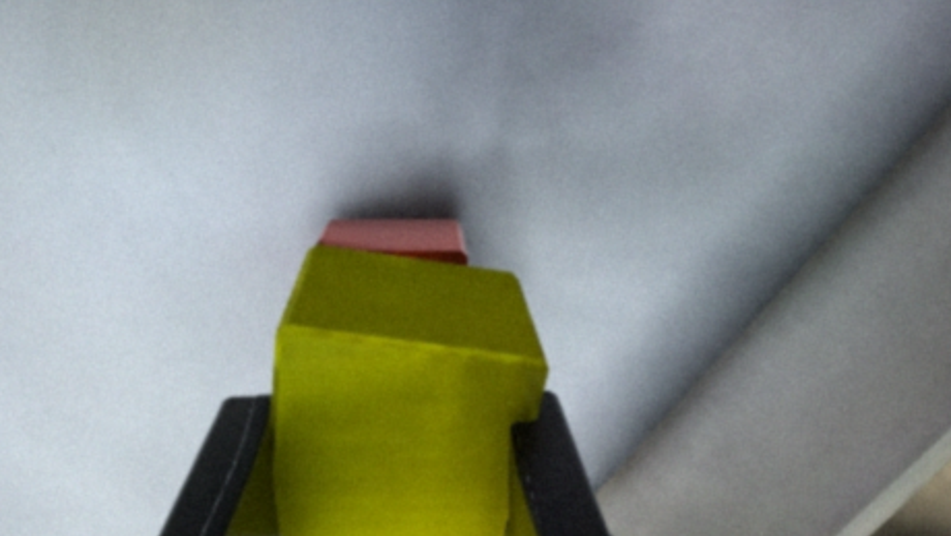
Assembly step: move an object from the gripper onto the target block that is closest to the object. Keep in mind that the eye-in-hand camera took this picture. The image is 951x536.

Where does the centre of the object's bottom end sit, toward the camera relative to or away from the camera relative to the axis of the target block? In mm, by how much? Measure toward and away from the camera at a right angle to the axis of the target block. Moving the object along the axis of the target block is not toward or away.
toward, 7.5 mm

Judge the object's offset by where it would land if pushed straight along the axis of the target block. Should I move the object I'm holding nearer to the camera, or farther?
I should move it farther.

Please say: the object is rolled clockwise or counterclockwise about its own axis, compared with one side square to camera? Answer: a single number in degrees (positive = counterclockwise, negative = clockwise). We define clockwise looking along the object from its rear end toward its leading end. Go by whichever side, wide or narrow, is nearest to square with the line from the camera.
-6

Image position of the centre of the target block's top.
[388, 326]

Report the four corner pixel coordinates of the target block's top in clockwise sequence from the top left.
[306, 251], [468, 251], [465, 396], [314, 396]

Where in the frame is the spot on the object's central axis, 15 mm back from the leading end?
[399, 402]

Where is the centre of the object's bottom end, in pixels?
[401, 350]

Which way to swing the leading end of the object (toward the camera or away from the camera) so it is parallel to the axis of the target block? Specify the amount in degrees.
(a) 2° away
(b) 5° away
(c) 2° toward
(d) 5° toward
b

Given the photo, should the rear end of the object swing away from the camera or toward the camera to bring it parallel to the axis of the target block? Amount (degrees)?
toward, 5°

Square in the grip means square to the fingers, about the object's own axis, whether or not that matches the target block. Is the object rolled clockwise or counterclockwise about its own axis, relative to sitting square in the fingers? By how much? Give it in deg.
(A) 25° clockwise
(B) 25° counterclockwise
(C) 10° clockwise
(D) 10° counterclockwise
C

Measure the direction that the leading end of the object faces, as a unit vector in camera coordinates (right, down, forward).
[0.00, -0.43, 0.90]

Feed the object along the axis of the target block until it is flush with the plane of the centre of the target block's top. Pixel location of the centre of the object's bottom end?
[405, 290]

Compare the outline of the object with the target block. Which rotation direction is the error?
Clockwise

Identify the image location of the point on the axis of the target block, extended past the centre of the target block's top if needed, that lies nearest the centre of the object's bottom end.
[381, 393]

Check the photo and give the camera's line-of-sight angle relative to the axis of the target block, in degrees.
21°

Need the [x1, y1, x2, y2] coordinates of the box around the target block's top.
[306, 251, 468, 396]
